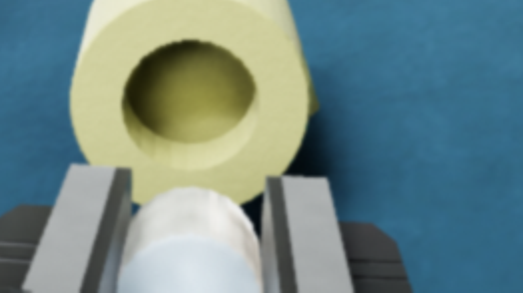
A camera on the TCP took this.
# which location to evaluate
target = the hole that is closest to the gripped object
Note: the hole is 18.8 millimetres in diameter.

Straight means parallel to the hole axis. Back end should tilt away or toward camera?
away

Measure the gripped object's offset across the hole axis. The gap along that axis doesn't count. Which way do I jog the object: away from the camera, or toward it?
toward

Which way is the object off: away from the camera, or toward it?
away
